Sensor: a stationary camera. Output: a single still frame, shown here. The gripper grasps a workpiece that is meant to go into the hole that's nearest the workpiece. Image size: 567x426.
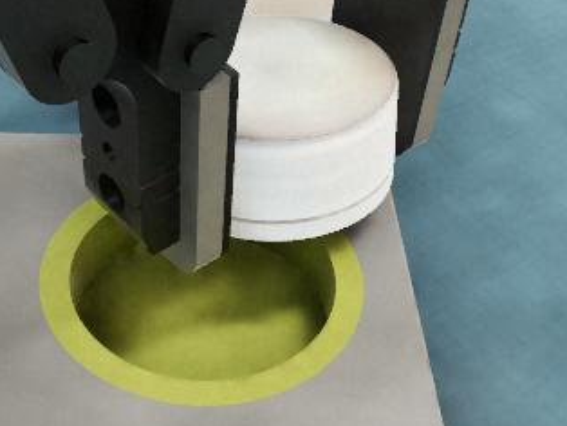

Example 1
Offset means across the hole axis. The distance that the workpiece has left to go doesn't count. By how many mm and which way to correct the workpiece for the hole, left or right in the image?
10 mm left
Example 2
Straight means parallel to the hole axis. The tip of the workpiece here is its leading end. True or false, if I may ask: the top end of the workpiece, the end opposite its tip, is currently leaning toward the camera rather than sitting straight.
False
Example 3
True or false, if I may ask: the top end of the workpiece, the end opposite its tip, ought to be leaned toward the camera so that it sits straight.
True
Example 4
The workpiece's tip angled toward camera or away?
toward
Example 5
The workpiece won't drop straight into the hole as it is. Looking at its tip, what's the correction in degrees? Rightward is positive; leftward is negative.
-5°
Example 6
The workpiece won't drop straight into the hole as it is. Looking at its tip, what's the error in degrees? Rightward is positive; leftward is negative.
+5°
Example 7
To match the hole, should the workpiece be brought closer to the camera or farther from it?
Closer
